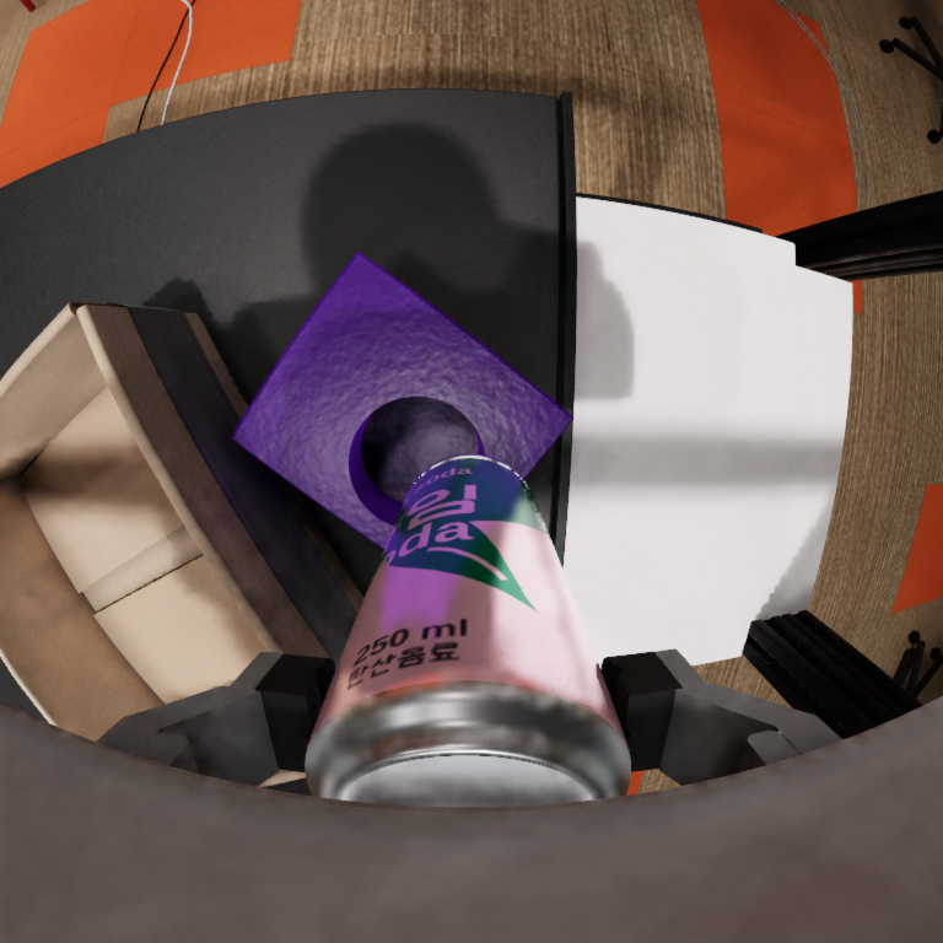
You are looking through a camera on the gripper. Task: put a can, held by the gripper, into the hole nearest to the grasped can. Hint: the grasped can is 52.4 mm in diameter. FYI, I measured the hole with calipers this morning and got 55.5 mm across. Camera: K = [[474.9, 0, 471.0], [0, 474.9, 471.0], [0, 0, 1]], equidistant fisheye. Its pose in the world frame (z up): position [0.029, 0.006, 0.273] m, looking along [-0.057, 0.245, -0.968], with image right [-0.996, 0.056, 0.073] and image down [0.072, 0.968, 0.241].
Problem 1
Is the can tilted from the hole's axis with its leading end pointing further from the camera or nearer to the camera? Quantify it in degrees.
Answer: nearer, 1°
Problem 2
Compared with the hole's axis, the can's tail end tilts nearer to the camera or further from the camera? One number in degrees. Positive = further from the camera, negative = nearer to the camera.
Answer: 1
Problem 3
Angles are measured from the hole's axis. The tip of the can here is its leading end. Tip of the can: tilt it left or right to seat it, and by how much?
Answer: Left by 4°
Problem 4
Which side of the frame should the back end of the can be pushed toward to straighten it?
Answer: Right
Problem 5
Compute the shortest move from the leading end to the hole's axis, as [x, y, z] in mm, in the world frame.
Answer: [19.5, -19.9, 0.0]
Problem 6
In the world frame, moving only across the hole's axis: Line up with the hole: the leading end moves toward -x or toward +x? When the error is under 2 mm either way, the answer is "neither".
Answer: +x
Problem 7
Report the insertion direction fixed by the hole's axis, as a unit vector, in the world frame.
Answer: [0.00, 0.00, -1.00]
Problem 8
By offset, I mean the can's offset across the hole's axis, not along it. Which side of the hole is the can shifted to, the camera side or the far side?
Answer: The far side, 19.5 mm.
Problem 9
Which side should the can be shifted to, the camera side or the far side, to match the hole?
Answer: The camera side, 19.5 mm.
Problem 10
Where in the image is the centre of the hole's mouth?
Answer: (416, 465)
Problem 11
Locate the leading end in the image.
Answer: (470, 518)
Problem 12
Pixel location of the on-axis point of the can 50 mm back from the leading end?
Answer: (469, 578)
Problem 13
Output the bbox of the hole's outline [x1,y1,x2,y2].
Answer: [348, 396, 485, 530]
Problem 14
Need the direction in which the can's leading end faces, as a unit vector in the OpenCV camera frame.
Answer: [0.00, -0.26, 0.97]
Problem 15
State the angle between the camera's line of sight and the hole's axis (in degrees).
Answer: 13°
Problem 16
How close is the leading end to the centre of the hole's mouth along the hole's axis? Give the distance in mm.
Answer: Can't tell exactly from nearly end-on: about 0 to 18 mm. A side view would settle it.
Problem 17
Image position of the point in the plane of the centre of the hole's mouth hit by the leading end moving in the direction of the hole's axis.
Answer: (468, 509)
